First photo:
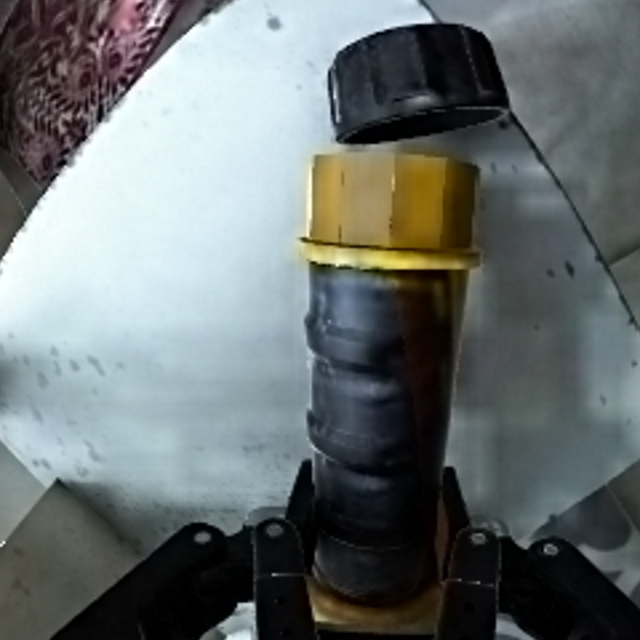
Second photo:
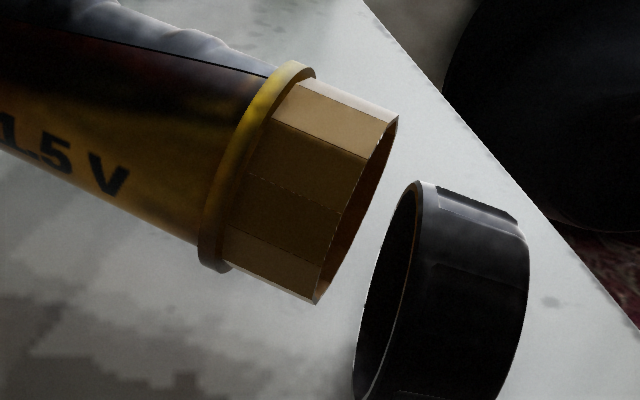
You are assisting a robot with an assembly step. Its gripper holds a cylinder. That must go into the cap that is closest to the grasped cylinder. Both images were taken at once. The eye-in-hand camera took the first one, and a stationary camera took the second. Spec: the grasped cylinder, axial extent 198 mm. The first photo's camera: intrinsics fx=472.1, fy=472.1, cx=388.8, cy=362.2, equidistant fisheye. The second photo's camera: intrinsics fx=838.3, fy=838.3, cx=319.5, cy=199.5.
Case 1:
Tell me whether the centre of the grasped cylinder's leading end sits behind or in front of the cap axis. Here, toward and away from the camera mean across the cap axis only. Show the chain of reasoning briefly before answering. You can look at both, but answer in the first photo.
The first photo: leading end at (395, 162), cap at (423, 126)
The second photo: leading end at (357, 211), cap at (383, 293)
Let g be the gap along the axis, d the offset away from the first photo's camera, and s the offset to the right in the first photo
s ≈ -9.7 mm
In the first photo it looks 8.2 mm out along the axis: 0.99 g + 0.14 d = 8.2
In the second photo it looks -16.1 mm across the axis (down is positive): 0.81 d + 0.59 s = -16.1
Solving: g = 10.1 mm, d = -12.8 mm
Final answer: In front
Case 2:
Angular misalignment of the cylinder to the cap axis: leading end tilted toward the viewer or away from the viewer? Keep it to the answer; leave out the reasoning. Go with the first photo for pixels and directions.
Away
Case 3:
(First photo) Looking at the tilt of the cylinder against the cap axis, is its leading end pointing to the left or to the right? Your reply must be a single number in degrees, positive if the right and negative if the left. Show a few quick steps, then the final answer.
Leading end at (395, 162)
50 mm back along its center line: (385, 340)
If it were straight, that would be at (429, 337)
The difference has a component of 43.4 px to the left
At about 3.48 px/mm, that's 43.4 / 3.48 = 12.5 mm
Its back end leans asin(12.5 / 50) = 14° that way, so its leading end points to the right
Final answer: 14
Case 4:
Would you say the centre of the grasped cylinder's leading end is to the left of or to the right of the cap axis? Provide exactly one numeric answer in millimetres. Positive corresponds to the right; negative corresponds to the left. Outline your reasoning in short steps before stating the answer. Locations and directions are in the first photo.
Leading end at (395, 162), cap at (423, 126)
Gap along the axis ≈ 10.1 mm
Pushed straight in, it lands at (388, 126)
Its miss has a component of 34.6 px to the left
Scale that way ≈ 3.58 px/mm
Offset = 34.6 / 3.58 = 9.7 mm
Final answer: -9.7
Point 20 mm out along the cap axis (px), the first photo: (436, 191)
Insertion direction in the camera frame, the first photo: [-0.20, -0.92, -0.33]
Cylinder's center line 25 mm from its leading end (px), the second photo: (255, 166)
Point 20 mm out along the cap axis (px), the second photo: (294, 270)
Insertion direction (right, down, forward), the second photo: [0.96, 0.26, 0.05]
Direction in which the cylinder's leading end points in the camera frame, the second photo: [0.90, 0.40, -0.15]
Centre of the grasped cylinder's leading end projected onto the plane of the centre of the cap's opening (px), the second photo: (400, 223)
